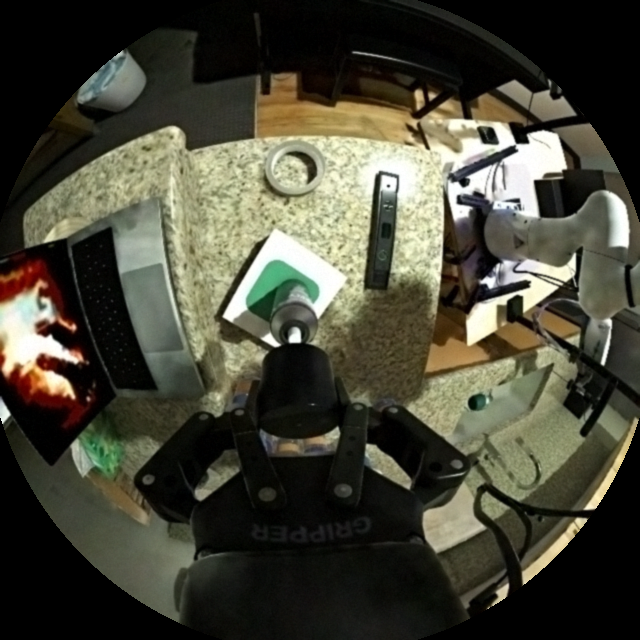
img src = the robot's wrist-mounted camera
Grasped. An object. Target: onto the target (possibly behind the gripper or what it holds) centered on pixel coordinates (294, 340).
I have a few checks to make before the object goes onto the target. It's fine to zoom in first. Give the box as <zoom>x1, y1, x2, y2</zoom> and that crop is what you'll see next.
<zoom>250, 300, 380, 430</zoom>
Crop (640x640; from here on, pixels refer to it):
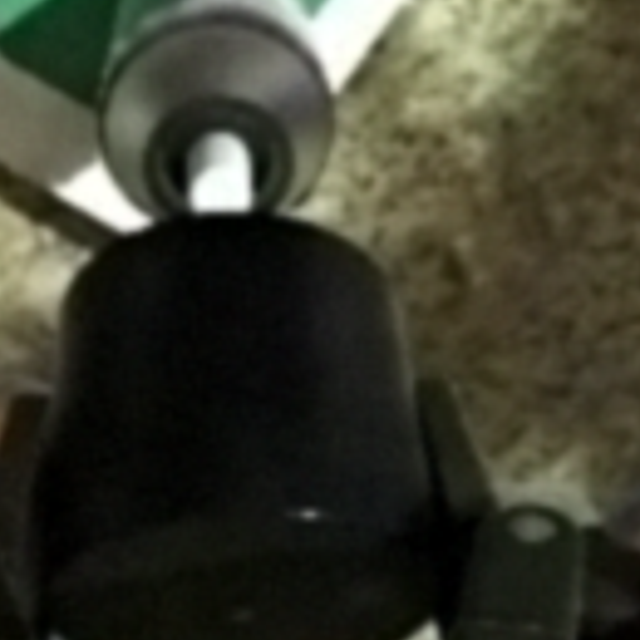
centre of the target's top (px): (219, 198)
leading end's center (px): (229, 330)
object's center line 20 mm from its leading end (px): (233, 440)
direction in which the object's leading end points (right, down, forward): [-0.09, -0.63, 0.77]
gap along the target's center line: 0.044 m
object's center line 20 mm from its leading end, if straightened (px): (234, 410)
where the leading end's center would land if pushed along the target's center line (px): (222, 199)
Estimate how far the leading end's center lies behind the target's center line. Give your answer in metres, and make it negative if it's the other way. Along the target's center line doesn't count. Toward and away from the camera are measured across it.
0.000
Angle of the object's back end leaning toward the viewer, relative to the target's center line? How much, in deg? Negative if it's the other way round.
-17.2
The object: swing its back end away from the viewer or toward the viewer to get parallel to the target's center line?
toward
